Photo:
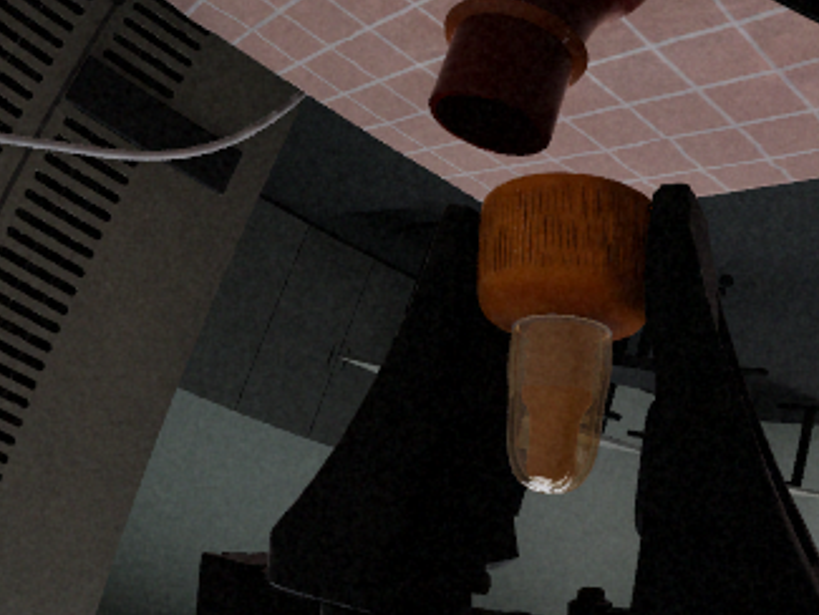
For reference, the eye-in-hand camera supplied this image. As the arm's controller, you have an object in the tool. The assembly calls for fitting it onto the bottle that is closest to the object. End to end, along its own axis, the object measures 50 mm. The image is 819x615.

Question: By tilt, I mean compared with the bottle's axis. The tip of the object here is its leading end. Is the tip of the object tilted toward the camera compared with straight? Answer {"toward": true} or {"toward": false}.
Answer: {"toward": false}
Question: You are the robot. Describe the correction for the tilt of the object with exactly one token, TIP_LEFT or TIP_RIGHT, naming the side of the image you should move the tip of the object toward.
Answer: TIP_RIGHT
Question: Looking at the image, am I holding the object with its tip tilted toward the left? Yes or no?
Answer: Yes
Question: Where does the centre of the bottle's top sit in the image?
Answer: (488, 125)
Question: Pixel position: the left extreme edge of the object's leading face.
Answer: (482, 201)
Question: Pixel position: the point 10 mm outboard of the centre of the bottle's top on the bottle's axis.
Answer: (471, 171)
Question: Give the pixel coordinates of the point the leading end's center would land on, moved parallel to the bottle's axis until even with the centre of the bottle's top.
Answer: (588, 154)
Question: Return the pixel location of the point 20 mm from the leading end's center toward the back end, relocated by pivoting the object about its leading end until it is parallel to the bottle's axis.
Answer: (541, 319)
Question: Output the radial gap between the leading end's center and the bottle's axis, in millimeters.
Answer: 19.7 mm
